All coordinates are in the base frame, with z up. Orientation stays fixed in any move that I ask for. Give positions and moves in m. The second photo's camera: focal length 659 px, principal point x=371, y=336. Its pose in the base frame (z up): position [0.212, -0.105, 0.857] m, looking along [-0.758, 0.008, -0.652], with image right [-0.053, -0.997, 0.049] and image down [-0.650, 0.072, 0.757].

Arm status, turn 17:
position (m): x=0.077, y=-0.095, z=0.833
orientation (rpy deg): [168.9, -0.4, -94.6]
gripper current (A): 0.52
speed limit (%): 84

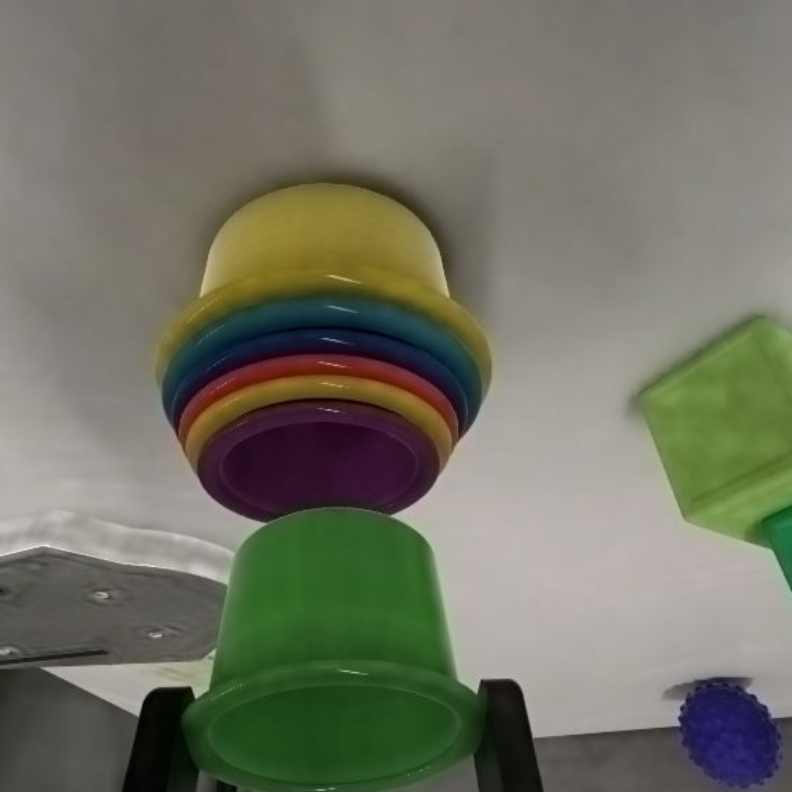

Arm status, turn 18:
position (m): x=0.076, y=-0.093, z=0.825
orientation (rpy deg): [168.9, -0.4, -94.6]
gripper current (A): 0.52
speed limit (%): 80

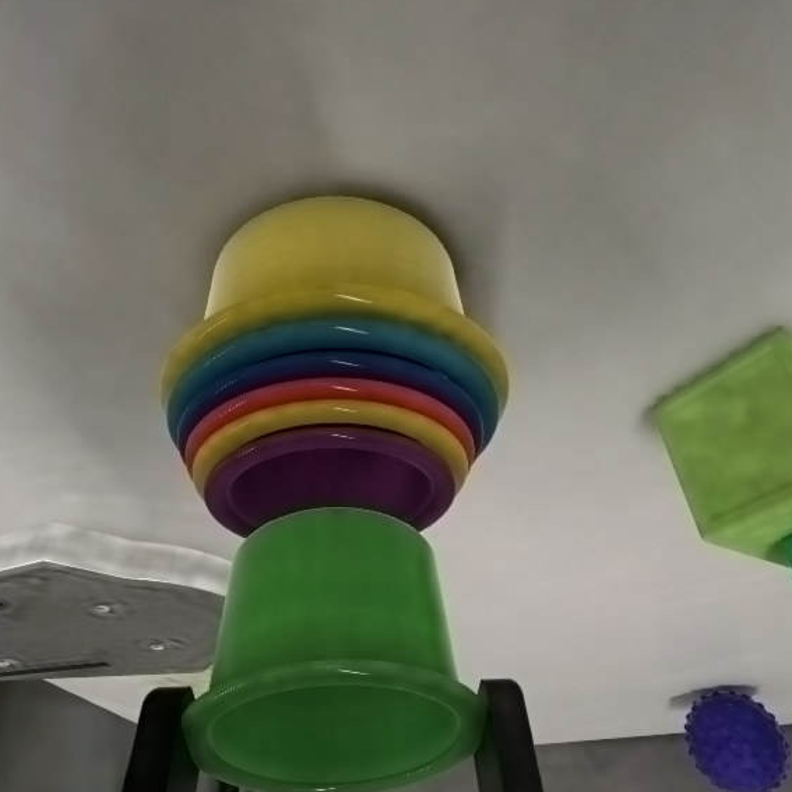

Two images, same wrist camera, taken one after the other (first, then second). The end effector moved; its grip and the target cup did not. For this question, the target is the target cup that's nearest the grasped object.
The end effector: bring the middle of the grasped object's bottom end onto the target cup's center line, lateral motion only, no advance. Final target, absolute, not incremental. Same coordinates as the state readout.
x=0.076, y=-0.092, z=0.825
